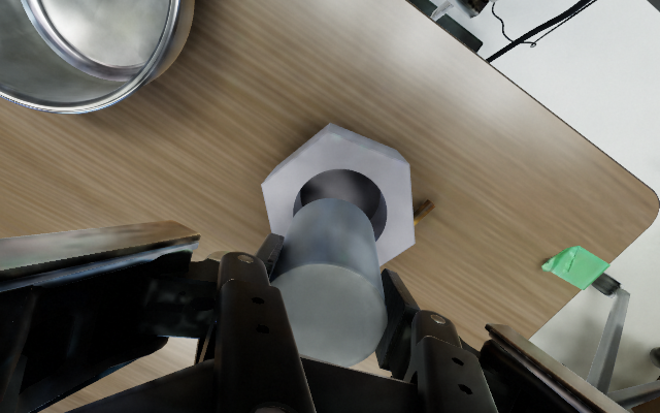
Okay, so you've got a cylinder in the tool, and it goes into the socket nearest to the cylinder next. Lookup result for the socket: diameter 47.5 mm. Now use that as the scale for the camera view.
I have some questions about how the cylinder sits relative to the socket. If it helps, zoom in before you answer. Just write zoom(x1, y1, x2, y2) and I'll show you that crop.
zoom(200, 140, 450, 390)
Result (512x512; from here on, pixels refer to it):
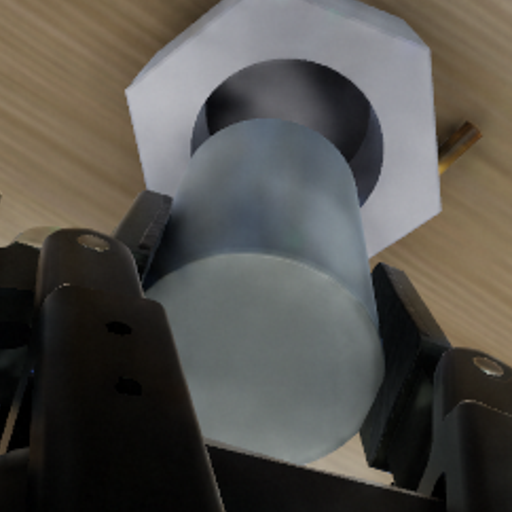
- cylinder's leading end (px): x=268, y=201
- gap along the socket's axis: 4 mm
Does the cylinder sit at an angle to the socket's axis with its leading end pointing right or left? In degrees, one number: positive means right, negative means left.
1
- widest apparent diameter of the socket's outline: 193 px
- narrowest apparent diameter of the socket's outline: 180 px
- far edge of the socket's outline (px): x=282, y=239
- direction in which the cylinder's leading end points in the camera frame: [0.05, -0.35, 0.93]
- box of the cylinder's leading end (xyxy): [180, 117, 357, 277]
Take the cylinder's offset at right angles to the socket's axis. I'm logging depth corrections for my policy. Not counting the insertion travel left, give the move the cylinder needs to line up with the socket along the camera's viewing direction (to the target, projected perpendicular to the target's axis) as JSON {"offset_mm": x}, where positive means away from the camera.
{"offset_mm": -11}
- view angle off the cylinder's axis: 26°
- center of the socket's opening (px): x=286, y=153
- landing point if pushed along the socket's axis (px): x=268, y=193
